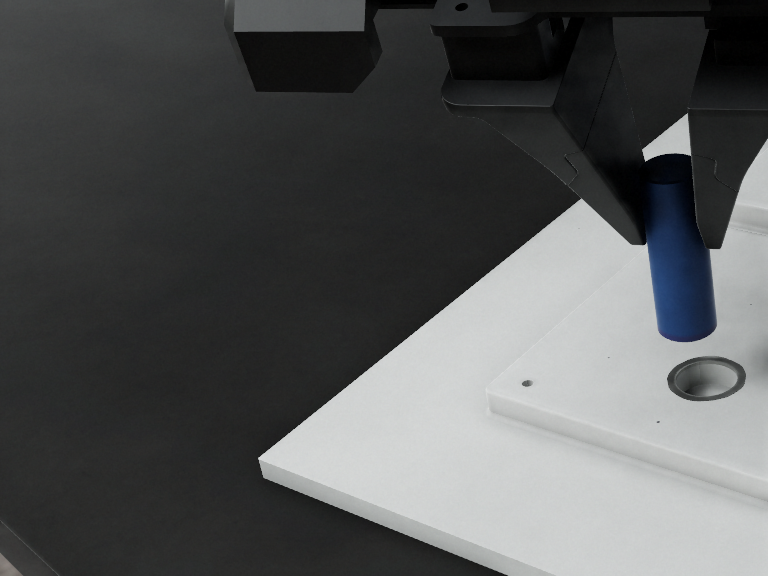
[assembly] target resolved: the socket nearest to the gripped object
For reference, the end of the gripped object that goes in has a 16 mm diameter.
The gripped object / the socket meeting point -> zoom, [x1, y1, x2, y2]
[398, 140, 768, 510]
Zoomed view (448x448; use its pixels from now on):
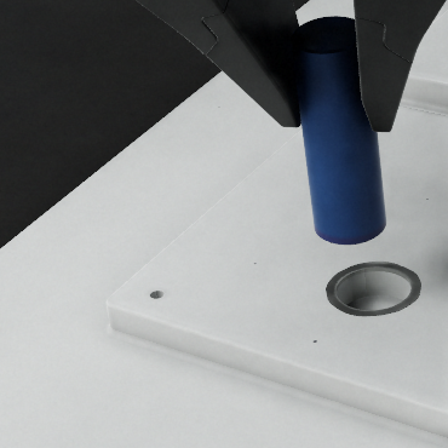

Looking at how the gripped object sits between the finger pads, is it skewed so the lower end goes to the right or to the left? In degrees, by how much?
1 degree right

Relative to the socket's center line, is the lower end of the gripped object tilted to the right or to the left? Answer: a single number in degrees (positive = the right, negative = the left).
0

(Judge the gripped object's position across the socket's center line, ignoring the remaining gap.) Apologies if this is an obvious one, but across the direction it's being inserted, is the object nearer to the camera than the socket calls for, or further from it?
nearer

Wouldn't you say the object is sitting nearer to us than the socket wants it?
Yes

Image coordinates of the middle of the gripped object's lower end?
[350, 226]

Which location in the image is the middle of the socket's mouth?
[373, 288]

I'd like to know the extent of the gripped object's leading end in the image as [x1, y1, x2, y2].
[314, 206, 386, 246]

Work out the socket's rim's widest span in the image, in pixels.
75

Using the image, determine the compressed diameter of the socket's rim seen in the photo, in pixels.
42

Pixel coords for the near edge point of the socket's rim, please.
[375, 310]

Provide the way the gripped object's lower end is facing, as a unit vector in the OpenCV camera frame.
[0.18, 0.84, 0.52]

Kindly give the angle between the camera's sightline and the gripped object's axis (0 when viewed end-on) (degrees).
56

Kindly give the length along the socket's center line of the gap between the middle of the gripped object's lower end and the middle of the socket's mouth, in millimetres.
22.1

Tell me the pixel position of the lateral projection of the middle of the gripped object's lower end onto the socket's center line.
[365, 208]

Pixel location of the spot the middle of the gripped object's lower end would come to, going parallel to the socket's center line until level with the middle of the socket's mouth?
[358, 306]
